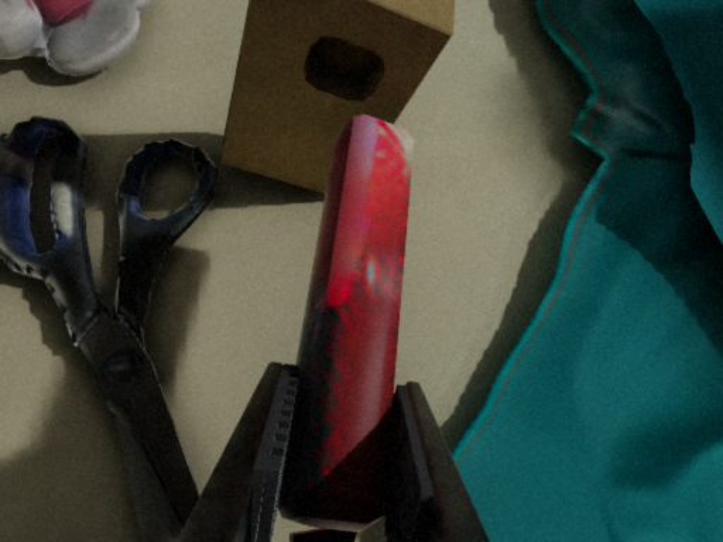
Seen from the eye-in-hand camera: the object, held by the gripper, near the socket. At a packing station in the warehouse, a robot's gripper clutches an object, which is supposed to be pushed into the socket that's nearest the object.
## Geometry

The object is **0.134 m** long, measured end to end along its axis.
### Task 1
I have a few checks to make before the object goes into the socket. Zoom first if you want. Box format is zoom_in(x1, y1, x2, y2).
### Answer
zoom_in(140, 0, 590, 450)
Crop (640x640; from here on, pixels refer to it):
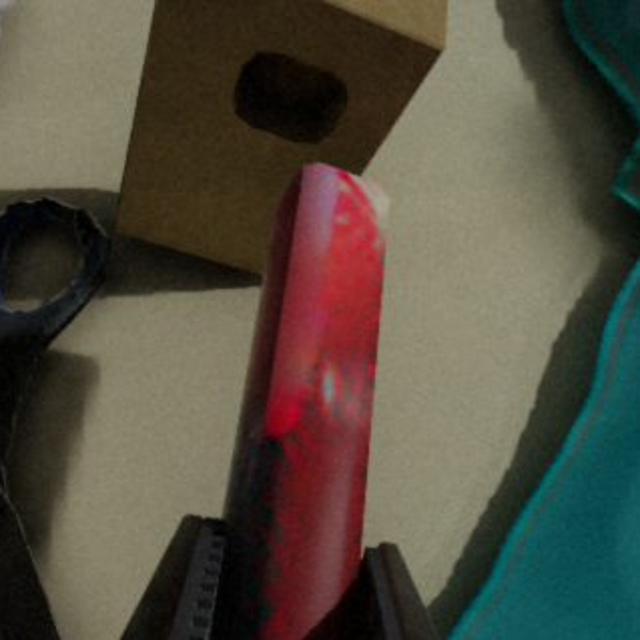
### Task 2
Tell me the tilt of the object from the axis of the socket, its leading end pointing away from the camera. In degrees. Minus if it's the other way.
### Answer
+1
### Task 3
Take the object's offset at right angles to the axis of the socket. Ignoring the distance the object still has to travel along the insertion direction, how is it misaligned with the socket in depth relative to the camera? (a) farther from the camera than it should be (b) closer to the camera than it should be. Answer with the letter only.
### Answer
a
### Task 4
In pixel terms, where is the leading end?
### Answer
(334, 191)
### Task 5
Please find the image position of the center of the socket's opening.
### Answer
(289, 101)
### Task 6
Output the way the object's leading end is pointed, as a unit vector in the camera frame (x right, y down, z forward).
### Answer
[0.11, -0.89, 0.44]
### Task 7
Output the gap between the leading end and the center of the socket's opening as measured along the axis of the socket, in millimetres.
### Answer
17.5 mm
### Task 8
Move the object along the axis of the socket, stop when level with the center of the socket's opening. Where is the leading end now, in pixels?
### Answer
(342, 128)
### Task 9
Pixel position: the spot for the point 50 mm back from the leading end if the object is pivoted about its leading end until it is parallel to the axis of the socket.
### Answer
(308, 412)
